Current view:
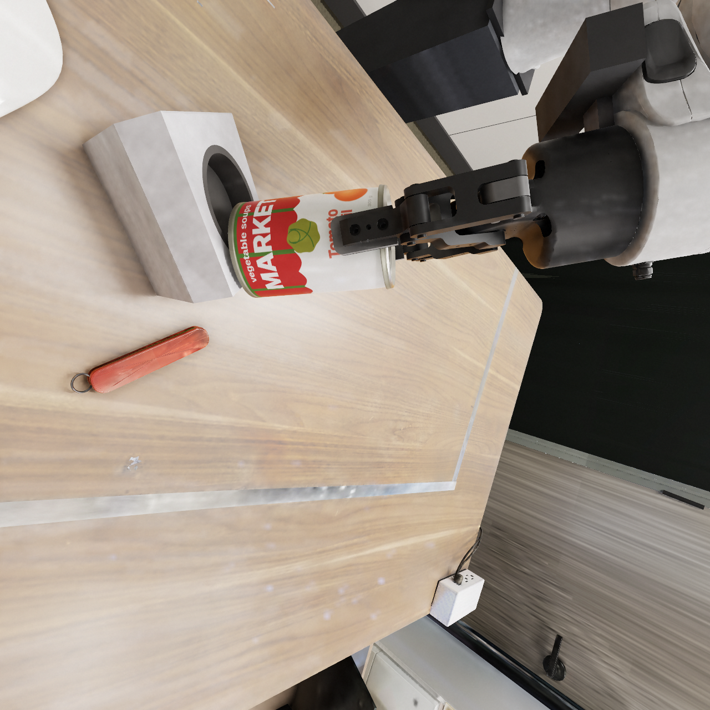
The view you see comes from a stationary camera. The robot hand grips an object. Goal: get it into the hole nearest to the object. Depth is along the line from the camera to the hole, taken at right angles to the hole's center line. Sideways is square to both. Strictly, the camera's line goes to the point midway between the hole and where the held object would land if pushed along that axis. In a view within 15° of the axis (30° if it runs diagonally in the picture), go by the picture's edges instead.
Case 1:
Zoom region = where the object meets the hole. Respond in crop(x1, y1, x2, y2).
crop(50, 90, 400, 440)
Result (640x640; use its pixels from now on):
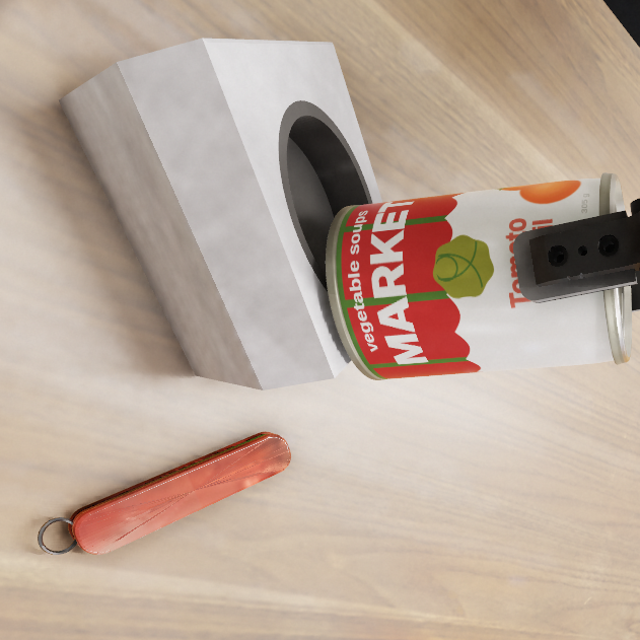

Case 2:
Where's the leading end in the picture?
[367, 295]

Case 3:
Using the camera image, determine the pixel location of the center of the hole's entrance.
[337, 212]

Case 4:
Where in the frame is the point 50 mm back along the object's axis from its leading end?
[488, 283]

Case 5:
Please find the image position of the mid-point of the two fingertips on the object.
[543, 285]

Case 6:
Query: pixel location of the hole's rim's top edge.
[310, 115]

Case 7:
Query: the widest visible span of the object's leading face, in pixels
177 px

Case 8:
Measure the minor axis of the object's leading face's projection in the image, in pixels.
70 px

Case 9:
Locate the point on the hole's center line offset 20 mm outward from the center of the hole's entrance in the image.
[385, 202]

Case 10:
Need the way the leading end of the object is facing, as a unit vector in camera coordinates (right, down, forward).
[-0.98, 0.04, 0.18]

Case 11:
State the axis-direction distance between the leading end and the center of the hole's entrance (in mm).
4.9 mm

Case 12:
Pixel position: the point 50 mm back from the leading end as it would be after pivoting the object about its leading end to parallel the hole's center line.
[487, 272]

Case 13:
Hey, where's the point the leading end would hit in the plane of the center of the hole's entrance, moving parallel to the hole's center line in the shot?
[355, 297]

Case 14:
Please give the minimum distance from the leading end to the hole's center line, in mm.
32.4 mm
